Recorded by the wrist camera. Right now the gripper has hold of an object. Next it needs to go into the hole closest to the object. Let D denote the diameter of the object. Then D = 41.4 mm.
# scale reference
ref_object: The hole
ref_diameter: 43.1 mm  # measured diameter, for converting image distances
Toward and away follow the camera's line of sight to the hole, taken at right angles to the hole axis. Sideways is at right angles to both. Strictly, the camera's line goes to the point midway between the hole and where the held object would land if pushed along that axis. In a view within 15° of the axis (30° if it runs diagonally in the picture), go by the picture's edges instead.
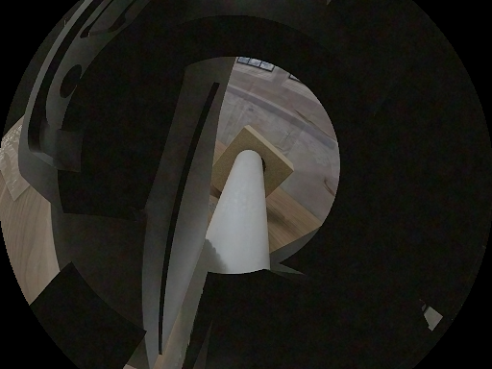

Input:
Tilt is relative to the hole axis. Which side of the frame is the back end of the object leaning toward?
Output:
Right
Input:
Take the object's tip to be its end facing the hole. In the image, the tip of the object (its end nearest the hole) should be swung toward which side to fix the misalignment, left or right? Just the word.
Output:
right
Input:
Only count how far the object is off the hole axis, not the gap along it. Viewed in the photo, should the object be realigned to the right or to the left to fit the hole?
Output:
Right
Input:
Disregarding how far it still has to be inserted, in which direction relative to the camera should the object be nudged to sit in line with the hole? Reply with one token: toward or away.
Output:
away
